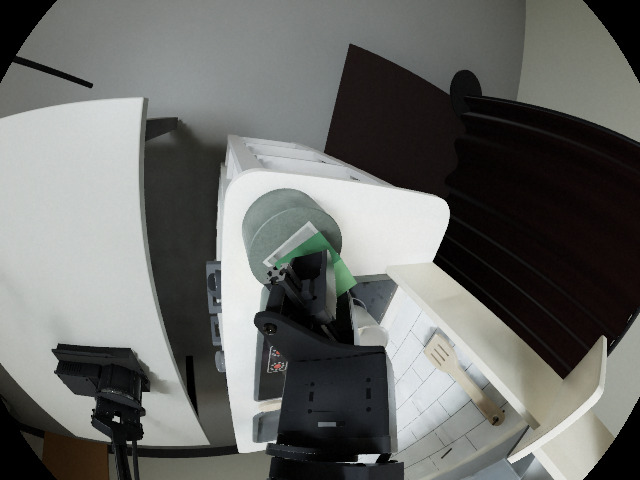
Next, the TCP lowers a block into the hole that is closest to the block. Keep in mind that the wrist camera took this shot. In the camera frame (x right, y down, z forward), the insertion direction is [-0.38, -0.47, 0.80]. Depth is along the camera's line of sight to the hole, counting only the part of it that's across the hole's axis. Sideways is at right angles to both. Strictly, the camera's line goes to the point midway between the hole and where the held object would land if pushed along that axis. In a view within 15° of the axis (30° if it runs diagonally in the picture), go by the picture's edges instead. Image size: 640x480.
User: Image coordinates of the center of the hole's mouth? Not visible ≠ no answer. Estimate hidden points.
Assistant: (297, 253)
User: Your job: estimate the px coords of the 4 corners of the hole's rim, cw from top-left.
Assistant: (267, 261), (307, 225), (327, 247), (289, 279)
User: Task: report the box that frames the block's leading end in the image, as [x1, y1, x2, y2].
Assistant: [274, 231, 334, 283]
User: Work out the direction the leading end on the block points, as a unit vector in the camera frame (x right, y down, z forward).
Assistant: [-0.36, -0.46, 0.81]
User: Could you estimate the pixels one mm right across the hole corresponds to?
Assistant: 1.3
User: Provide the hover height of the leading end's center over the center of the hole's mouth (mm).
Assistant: 10.2
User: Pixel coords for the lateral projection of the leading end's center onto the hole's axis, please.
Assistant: (302, 261)
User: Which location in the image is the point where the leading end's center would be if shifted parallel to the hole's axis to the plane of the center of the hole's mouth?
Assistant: (301, 251)
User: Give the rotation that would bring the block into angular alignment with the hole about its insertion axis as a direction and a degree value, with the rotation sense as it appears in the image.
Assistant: anticlockwise 6 deg
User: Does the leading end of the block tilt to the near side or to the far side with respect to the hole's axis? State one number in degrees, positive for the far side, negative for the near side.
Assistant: 1
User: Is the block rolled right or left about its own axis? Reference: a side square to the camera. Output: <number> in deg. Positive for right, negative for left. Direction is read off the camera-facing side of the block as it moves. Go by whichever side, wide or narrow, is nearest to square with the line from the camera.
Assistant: -6
